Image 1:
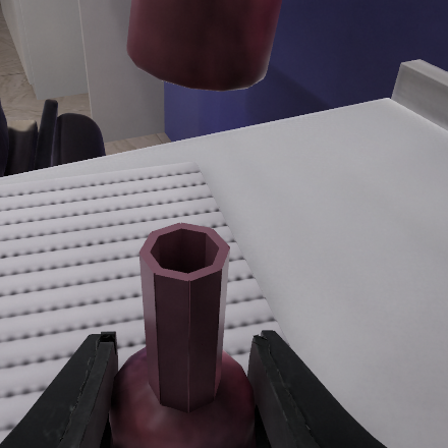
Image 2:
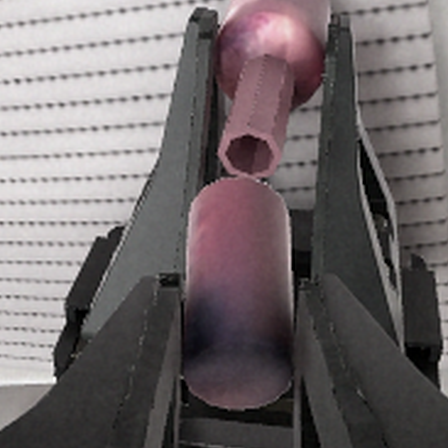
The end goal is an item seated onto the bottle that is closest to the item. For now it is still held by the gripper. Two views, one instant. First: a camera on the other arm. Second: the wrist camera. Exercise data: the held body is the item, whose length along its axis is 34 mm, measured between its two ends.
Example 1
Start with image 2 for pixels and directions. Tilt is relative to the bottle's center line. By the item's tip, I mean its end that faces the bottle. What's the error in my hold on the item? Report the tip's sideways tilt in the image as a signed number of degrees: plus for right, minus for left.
-8°

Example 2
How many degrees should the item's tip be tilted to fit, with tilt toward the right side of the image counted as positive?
8°

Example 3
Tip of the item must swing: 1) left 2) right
2

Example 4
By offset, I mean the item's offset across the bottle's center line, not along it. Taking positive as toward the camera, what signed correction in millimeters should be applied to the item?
-5 mm

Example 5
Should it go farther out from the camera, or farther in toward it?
Farther out from the camera, 5 mm.

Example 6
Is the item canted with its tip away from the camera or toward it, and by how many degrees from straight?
Tip away from the camera, 3°

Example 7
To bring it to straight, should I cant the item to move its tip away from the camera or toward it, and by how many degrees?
Tip toward the camera, 3°
